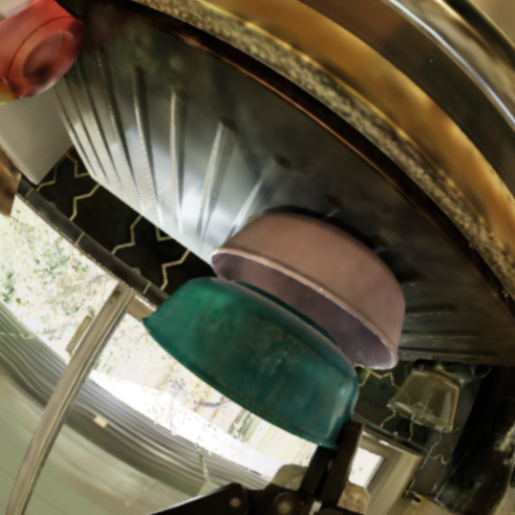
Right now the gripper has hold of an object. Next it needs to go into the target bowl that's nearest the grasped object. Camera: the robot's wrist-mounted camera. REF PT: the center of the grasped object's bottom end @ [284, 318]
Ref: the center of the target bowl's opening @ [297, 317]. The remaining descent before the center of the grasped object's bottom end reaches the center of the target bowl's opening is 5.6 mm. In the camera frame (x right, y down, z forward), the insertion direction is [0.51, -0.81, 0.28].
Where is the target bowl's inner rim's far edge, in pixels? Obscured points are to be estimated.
[287, 330]
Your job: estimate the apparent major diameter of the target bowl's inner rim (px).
208 px
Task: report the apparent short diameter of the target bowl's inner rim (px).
50 px
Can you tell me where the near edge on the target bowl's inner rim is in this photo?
[316, 289]
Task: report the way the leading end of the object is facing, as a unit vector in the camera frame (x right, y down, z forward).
[0.53, -0.81, 0.27]
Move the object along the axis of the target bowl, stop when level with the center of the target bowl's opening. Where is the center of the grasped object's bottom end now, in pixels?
[289, 309]
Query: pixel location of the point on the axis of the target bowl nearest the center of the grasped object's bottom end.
[292, 325]
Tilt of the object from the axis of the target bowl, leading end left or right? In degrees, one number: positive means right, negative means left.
1.2
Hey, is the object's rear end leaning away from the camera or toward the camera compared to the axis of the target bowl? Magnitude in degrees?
away, 1.0°
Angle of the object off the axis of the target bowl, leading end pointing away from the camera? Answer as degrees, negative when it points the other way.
-1.0
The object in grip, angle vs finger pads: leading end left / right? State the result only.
right
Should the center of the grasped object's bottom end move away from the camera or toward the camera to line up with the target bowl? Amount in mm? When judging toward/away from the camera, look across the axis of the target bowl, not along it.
Can't tell exactly from this view: probably between 2.0 mm toward and 10.0 mm away. A closer look or another angle would help.
